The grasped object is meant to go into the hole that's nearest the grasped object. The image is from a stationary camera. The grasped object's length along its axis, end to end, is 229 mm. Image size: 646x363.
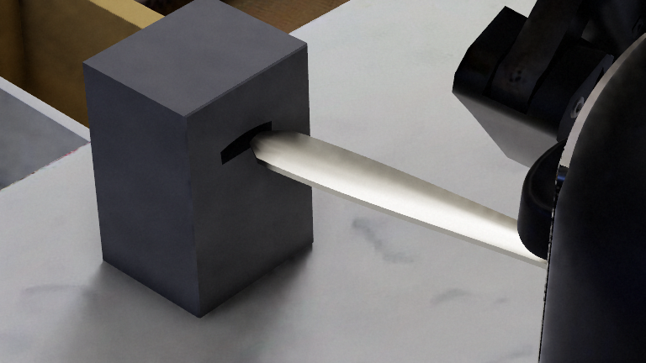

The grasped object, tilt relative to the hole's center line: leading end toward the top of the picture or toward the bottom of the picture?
Down

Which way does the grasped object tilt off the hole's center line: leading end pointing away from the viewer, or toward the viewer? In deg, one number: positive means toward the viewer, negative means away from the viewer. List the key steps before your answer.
If it were straight, the grasped object would be seen about 54° from end-on
It's seen about 61° from end-on
Its rear end leans 61 - 54 = 7° away from the viewer, so its leading end points toward the viewer
=> 7

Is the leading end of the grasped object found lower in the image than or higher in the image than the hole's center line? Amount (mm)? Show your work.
Leading end at (255, 138), hole at (246, 140)
Gap along the axis ≈ 3.6 mm
Pushed straight in, it lands at (246, 133)
Its miss has a component of 6.3 px toward the top of the picture
Scale that way ≈ 3.58 px/mm
Offset = 6.3 / 3.58 = 1.8 mm
=> 1.8 mm higher

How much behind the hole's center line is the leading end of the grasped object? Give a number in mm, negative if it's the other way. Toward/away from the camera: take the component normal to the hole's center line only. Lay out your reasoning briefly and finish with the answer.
Leading end at (255, 138), hole at (246, 140)
Gap along the axis ≈ 3.6 mm
Pushed straight in, it lands at (246, 133)
Its miss has a component of 3.3 px toward the viewer
Scale that way ≈ 2.12 px/mm
Offset = 3.3 / 2.12 = 1.6 mm
=> -1.6

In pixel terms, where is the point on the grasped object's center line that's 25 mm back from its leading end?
(330, 167)
